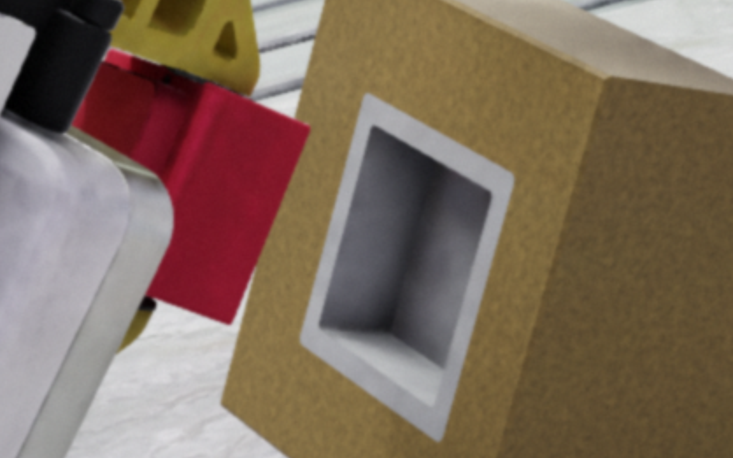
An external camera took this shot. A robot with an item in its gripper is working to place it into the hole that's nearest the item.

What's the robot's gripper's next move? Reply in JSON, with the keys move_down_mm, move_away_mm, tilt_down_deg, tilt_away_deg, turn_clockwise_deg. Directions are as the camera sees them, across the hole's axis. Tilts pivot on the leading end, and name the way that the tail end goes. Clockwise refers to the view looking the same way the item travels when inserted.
{"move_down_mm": 6.2, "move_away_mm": 0.2, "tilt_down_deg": 13, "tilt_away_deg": 1, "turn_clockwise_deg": 7}

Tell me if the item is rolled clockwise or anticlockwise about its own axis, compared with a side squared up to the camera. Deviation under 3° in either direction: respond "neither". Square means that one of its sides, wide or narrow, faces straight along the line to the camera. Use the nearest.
neither

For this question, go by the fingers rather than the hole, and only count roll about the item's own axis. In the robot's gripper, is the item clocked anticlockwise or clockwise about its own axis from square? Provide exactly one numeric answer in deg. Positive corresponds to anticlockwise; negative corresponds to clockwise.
6

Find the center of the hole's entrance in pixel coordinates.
[401, 263]

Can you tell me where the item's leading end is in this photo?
[220, 204]

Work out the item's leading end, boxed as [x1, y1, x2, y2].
[133, 89, 312, 327]

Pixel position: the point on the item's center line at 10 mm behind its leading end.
[166, 183]

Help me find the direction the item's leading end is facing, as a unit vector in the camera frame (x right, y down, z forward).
[0.73, 0.30, 0.61]

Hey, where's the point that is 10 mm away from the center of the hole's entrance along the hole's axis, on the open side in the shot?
[350, 258]

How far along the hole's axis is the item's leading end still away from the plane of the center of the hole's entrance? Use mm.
34.7 mm

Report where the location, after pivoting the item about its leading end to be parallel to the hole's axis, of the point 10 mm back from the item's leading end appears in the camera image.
[163, 198]

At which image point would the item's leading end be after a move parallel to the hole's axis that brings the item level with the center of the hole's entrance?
[406, 224]
